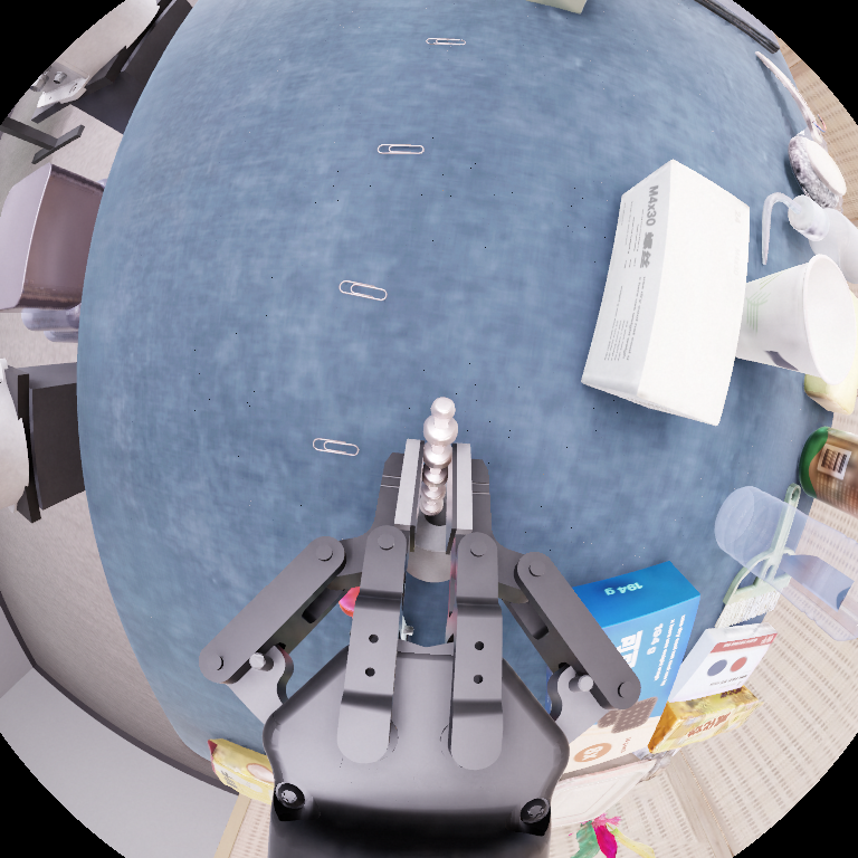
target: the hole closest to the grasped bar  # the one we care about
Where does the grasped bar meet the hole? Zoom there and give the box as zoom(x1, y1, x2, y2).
zoom(370, 410, 490, 530)
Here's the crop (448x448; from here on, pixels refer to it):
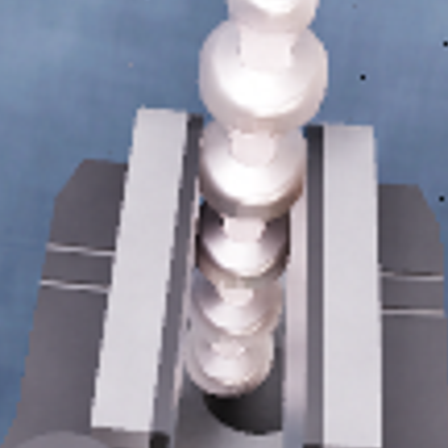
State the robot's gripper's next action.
Tilt the grasped bar's back end 12° away from the camera, pivoting on its leading end. Move the grasped bar 4.2 mm right and 1.6 mm toward the camera. Then push it straight in.
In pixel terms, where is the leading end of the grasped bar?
(227, 357)
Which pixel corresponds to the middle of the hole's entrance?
(256, 388)
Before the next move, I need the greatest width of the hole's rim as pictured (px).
108 px
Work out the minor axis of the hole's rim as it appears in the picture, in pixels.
90 px
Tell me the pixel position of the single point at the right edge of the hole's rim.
(310, 394)
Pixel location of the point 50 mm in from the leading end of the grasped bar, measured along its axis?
(251, 161)
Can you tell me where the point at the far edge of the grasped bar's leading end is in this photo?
(232, 317)
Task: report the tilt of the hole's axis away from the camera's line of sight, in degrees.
33°
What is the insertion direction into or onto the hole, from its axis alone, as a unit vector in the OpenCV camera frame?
[-0.05, 0.72, 0.69]
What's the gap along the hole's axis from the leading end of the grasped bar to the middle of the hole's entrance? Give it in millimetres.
4.2 mm
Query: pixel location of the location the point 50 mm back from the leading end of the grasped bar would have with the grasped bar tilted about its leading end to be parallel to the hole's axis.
(254, 83)
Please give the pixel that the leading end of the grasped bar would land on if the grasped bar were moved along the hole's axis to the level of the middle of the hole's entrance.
(225, 375)
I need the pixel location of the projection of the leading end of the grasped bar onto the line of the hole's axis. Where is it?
(258, 370)
